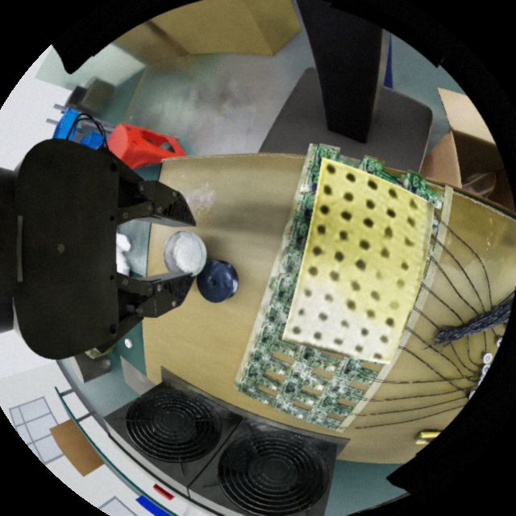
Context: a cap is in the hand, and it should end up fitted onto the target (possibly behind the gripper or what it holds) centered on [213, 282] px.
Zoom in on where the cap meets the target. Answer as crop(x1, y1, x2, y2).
crop(110, 170, 270, 330)
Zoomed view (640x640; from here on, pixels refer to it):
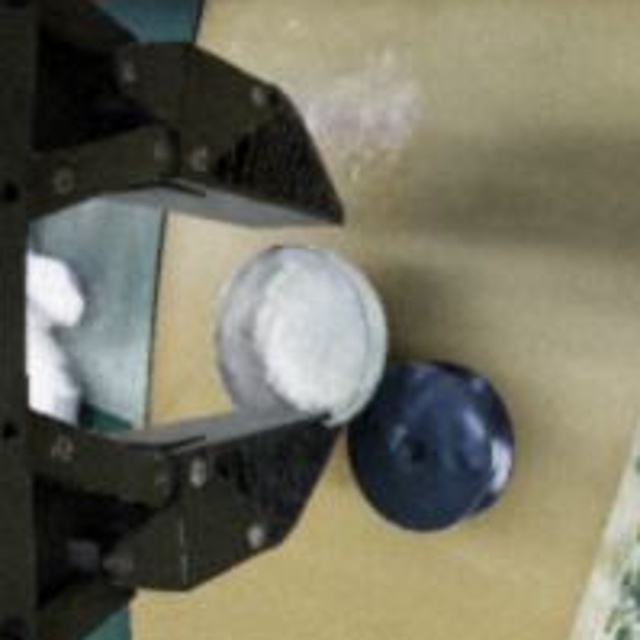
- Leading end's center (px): [304, 340]
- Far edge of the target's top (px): [347, 455]
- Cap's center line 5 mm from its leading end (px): [294, 341]
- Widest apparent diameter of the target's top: 170 px
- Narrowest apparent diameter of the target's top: 137 px
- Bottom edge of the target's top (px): [426, 533]
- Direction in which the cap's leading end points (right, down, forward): [0.20, -0.05, 0.98]
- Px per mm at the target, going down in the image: 4.2
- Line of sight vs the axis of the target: 35°
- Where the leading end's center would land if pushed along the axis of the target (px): [318, 339]
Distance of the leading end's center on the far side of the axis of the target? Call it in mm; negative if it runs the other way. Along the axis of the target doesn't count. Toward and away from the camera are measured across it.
24.4
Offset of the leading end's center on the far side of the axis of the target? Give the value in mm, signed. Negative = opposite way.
24.4
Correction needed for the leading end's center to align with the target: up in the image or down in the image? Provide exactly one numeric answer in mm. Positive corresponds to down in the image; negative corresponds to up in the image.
29.8
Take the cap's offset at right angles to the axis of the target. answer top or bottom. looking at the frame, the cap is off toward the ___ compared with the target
top
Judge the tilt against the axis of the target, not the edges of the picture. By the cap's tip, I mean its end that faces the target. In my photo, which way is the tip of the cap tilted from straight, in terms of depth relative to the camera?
Away from the camera
